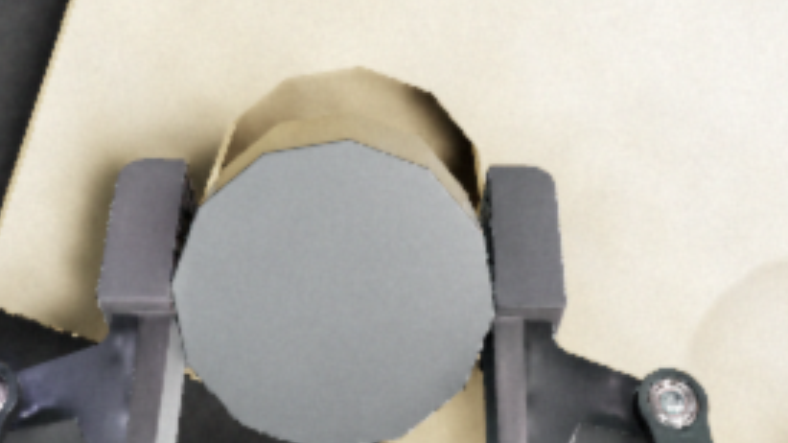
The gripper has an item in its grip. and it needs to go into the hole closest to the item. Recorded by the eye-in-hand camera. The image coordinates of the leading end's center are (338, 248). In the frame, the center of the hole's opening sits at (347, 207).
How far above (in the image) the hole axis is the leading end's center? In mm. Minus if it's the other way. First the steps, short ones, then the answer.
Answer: Leading end at (338, 248), hole at (347, 207)
Gap along the axis ≈ 9.8 mm
Pushed straight in, it lands at (340, 228)
Its miss has a component of 20.9 px down in the image
Scale that way ≈ 7.21 px/mm
Offset = 20.9 / 7.21 = 2.9 mm
So: -2.9

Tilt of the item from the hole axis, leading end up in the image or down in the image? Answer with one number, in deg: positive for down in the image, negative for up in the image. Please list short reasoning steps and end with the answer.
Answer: Leading end at (338, 248)
20 mm back along its center line: (333, 294)
If it were straight, that would be at (332, 297)
The difference has a component of 3.7 px up in the image
At about 8.79 px/mm, that's 3.7 / 8.79 = 0.4 mm
Its back end leans asin(0.4 / 20) = 1° that way, so its leading end points down in the image
So: +1

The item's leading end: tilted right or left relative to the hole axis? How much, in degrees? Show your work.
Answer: Leading end at (338, 248)
20 mm back along its center line: (333, 294)
If it were straight, that would be at (332, 297)
The difference has a component of 1.9 px right
At about 9.16 px/mm, that's 1.9 / 9.16 = 0.2 mm
Its back end leans asin(0.2 / 20) = 1° that way, so its leading end points left
So: Left, 1 degree

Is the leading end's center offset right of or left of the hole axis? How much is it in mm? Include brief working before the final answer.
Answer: Leading end at (338, 248), hole at (347, 207)
Gap along the axis ≈ 9.8 mm
Pushed straight in, it lands at (340, 228)
Its miss has a component of 6.3 px left
Scale that way ≈ 7.42 px/mm
Offset = 6.3 / 7.42 = 0.8 mm
So: Left, 0.8 mm

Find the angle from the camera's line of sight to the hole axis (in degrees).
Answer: 14 degrees

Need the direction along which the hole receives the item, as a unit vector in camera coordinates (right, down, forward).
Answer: [0.00, -0.18, 0.98]
